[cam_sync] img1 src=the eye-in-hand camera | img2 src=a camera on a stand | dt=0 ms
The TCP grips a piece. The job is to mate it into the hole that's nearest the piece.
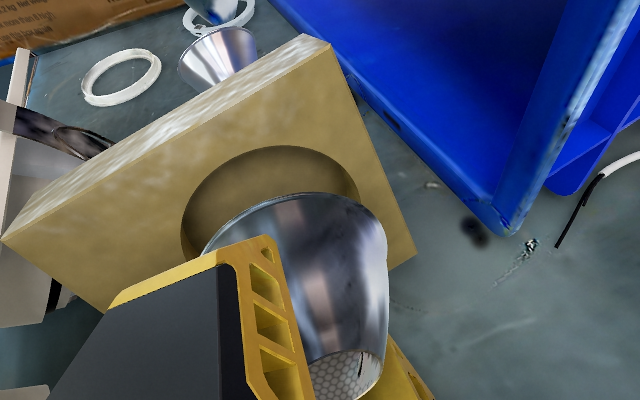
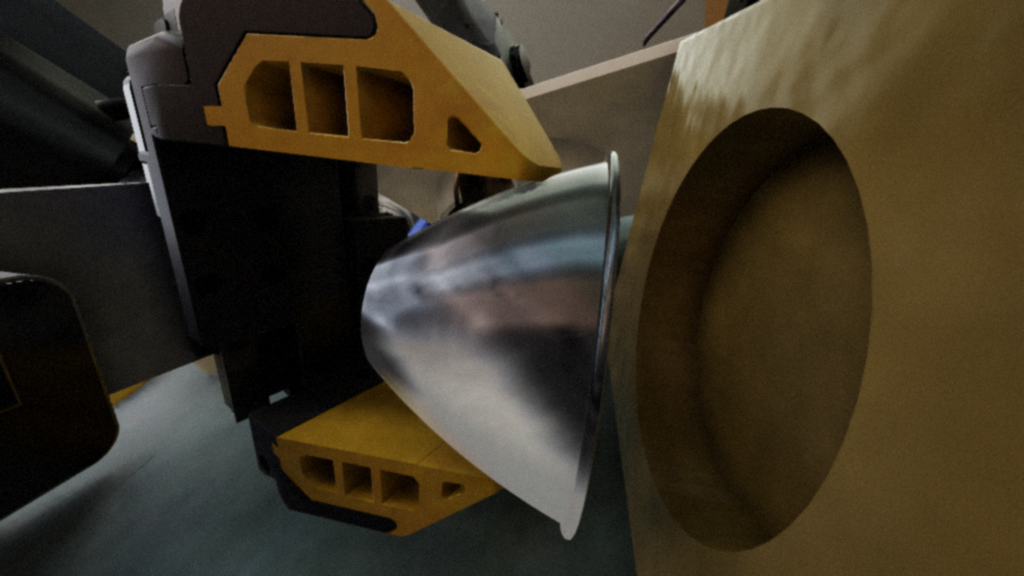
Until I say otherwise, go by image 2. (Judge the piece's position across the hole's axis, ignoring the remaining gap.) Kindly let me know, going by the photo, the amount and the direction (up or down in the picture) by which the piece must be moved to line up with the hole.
Up, 6.5 mm

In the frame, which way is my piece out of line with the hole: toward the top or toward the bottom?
bottom

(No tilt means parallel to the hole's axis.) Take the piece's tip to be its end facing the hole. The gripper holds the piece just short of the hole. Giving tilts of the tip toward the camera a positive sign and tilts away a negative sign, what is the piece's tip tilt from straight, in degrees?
+4°

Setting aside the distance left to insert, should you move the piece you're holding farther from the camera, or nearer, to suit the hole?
Nearer

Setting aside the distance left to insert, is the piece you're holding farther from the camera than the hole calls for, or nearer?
Farther
